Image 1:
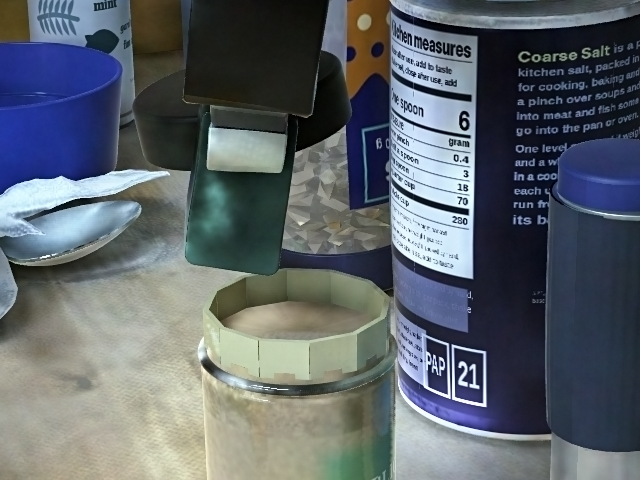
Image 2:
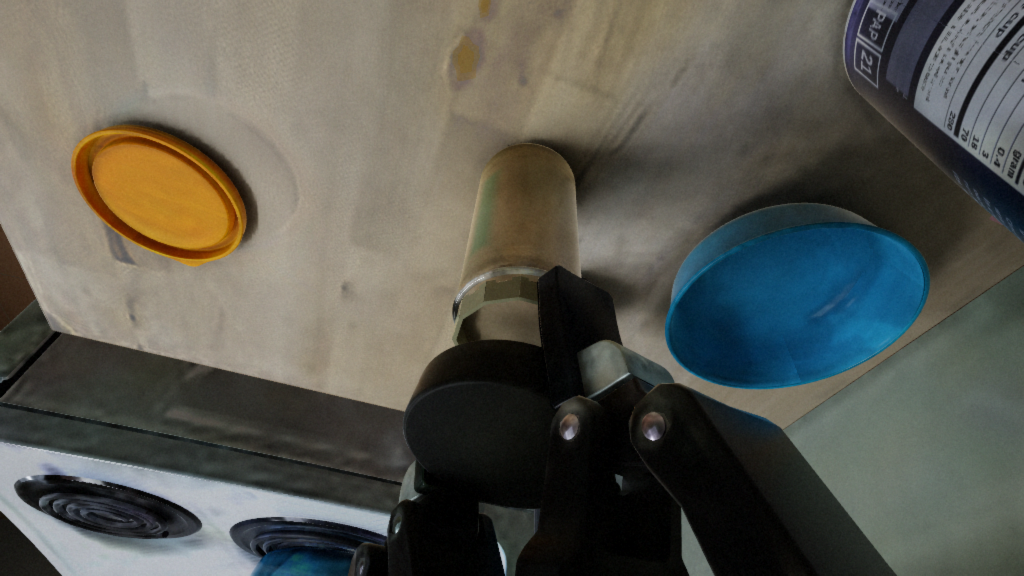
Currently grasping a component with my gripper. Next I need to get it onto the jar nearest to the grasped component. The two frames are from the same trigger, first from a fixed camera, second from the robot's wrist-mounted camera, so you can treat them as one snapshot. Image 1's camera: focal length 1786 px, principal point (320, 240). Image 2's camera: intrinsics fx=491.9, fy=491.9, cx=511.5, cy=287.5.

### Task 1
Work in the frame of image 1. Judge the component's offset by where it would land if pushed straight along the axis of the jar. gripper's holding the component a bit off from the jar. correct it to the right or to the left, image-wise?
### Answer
to the right

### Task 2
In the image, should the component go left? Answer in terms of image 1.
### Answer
No

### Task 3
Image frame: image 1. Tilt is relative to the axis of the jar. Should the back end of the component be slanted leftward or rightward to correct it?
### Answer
It should be slanted rightward.

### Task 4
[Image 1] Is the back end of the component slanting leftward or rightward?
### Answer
It slants leftward.

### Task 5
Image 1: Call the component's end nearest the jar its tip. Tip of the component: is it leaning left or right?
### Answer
Right.

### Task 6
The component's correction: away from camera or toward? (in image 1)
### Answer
Toward the camera.

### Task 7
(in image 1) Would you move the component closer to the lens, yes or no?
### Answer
Yes
